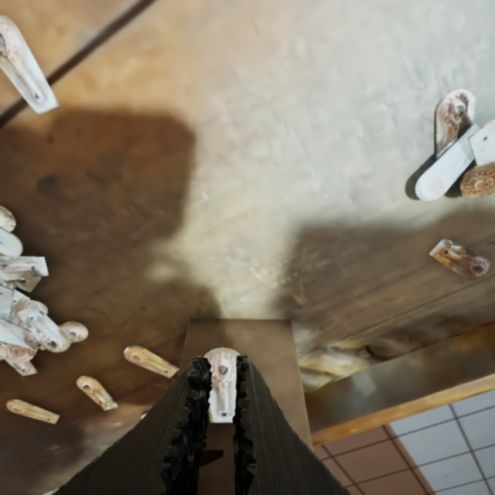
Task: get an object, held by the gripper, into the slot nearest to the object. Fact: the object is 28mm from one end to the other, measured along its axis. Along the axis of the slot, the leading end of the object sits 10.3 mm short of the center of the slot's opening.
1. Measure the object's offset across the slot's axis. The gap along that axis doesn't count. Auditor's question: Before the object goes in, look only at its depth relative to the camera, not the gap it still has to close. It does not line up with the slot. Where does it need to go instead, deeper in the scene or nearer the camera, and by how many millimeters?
Nearer the camera, 4.3 mm
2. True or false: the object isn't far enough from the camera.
False
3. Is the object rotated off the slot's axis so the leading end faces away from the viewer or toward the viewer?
toward
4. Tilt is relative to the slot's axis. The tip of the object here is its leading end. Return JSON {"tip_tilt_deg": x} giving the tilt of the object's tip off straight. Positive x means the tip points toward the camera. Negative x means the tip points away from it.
{"tip_tilt_deg": 6}
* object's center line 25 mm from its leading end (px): [222, 357]
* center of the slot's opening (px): [199, 458]
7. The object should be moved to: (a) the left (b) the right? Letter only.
a
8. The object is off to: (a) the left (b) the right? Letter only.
b
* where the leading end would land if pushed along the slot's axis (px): [224, 441]
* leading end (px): [224, 421]
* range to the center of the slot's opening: 12.4 cm
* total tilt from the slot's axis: 6°
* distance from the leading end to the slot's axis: 9.1 mm
